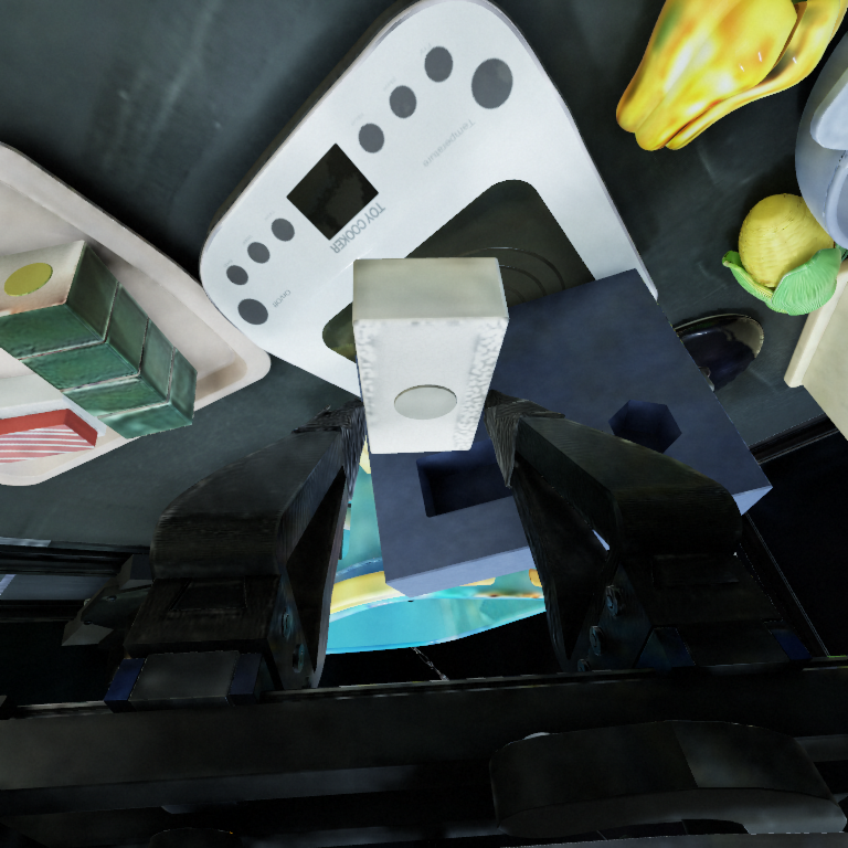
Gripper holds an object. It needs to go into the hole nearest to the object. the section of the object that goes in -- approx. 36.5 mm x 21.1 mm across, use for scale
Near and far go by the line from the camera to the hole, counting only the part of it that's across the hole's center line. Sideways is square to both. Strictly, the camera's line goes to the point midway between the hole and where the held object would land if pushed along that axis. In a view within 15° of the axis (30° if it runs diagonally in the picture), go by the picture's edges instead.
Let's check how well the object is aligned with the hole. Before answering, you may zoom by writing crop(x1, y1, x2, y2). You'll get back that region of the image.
crop(180, 160, 610, 590)
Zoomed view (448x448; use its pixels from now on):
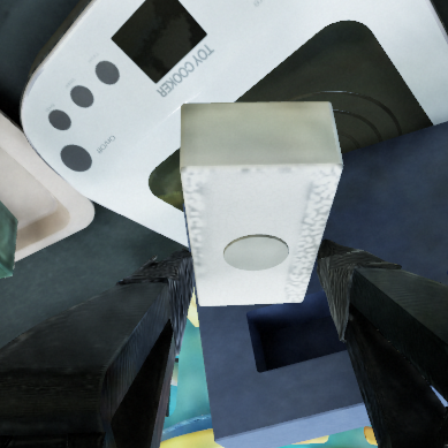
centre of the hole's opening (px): (302, 327)
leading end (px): (249, 278)
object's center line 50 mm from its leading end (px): (255, 190)
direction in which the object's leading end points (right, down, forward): [-0.04, 0.48, 0.88]
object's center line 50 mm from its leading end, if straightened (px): (204, 192)
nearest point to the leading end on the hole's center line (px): (291, 300)
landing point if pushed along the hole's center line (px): (264, 307)
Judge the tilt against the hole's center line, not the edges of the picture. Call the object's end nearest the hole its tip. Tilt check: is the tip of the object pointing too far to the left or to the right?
left
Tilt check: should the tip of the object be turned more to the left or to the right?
right
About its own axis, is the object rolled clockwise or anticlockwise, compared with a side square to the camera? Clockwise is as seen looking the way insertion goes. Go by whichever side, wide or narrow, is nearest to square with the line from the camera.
anticlockwise
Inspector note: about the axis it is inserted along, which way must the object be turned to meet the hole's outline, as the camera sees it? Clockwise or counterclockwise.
counterclockwise
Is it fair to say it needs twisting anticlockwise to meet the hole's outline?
Yes
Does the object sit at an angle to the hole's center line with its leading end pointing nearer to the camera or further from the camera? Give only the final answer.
further
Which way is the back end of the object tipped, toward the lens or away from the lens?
Toward the lens
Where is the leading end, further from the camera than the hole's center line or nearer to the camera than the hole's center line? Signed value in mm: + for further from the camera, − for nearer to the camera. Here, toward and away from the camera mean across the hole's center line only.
15.1
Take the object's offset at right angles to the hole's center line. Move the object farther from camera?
No
